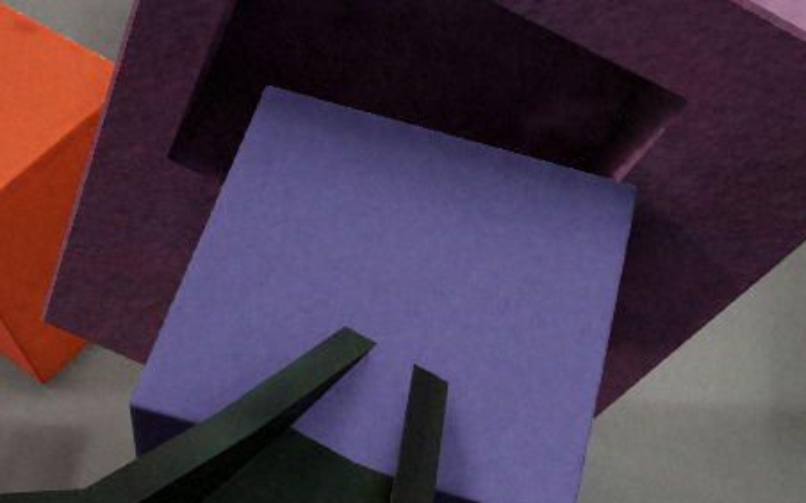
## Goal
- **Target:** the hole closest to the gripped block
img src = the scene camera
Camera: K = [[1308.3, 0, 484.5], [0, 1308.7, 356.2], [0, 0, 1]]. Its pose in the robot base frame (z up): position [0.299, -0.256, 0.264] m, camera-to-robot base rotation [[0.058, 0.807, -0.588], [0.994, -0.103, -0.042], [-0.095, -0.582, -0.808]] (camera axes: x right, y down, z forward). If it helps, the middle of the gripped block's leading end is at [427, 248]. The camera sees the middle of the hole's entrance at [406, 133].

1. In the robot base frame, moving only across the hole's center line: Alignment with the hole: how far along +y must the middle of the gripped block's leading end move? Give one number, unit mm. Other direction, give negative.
0

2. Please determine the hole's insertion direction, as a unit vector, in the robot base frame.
[-0.96, 0.28, 0.00]

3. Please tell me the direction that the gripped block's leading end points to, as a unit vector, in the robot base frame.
[-0.96, 0.27, 0.00]

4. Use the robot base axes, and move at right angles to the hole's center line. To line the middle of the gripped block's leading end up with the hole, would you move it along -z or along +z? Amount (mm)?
+z, 26 mm

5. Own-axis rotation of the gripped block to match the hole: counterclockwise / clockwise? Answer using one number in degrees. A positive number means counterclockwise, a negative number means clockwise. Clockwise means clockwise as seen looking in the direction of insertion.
-14

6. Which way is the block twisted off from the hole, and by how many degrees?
Counterclockwise, 14°

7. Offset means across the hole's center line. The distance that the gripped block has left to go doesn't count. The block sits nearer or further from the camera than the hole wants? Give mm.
Further, 25 mm.

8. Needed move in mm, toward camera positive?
25 mm

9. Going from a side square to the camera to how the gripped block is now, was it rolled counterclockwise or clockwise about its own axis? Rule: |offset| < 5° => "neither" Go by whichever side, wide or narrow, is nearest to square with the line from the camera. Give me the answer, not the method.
neither
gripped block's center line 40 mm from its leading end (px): [365, 445]
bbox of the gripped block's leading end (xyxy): [253, 75, 643, 386]
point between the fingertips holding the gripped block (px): [412, 407]
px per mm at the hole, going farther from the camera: 4.3
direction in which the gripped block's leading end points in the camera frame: [0.22, -0.80, 0.56]
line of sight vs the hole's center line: 48°
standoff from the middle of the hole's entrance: 1 mm
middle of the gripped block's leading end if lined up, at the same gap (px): [404, 138]
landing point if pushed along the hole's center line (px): [429, 244]
